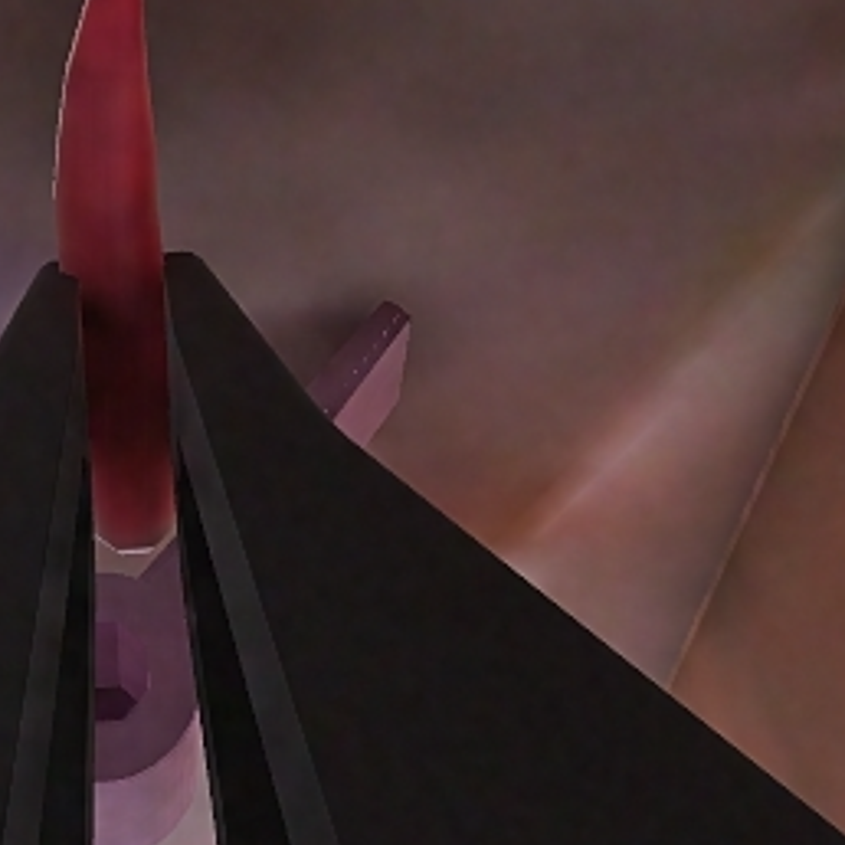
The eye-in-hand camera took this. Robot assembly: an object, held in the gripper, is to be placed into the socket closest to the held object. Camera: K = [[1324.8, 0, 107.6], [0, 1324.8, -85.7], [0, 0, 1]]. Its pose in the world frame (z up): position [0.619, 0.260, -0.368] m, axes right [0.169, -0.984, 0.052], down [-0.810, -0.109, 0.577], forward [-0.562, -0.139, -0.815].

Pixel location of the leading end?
(134, 537)
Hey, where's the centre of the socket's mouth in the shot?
(100, 670)
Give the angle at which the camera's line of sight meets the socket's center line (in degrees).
25 degrees
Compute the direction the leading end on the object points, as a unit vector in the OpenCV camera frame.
[0.05, 0.91, 0.40]
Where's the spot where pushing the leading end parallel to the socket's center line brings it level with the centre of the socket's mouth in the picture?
(140, 698)
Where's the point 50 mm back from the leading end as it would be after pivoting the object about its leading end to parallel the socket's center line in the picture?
(120, 149)
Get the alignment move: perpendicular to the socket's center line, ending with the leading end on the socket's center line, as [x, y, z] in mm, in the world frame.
[-0.8, 4.0, -3.1]
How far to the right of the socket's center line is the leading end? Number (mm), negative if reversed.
4
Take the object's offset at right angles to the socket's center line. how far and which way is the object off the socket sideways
4 mm right
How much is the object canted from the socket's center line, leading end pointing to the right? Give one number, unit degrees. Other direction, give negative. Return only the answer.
1
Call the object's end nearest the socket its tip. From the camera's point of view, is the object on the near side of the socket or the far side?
The near side.
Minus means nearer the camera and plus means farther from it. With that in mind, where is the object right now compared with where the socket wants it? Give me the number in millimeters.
-3 mm
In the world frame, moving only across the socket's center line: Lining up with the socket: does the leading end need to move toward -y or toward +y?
+y
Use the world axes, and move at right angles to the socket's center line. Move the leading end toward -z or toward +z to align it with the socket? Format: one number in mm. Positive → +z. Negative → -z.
-3
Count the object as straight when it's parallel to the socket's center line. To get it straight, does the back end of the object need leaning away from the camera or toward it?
Toward the camera
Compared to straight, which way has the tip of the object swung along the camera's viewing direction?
Toward the camera
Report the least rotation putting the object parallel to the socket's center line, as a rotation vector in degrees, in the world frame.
[2, -11, -1]
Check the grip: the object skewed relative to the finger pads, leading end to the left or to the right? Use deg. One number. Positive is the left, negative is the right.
-1
